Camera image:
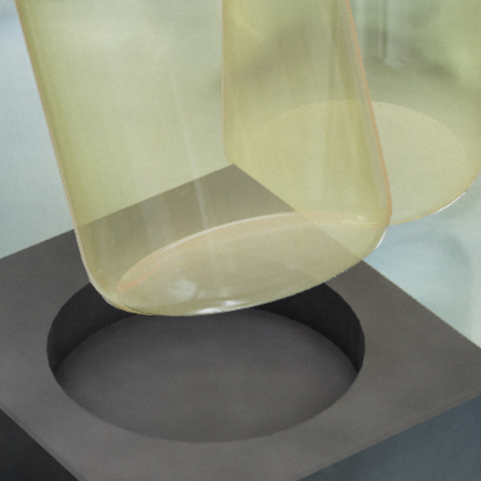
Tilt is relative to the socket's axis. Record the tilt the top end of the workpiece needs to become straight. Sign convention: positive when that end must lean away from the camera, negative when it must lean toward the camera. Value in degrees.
-16°
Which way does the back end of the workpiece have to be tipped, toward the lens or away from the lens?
Toward the lens
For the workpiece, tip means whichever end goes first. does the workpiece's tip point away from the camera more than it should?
no
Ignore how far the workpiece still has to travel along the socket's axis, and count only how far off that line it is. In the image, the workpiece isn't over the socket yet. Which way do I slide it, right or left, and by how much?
Left, 7.8 mm
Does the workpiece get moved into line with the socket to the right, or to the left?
left
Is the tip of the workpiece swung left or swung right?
It's swung right.
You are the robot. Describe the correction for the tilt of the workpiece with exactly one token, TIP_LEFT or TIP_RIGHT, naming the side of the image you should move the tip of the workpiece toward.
TIP_LEFT
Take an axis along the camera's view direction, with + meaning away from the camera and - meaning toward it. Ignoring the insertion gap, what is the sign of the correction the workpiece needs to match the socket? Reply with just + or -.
-
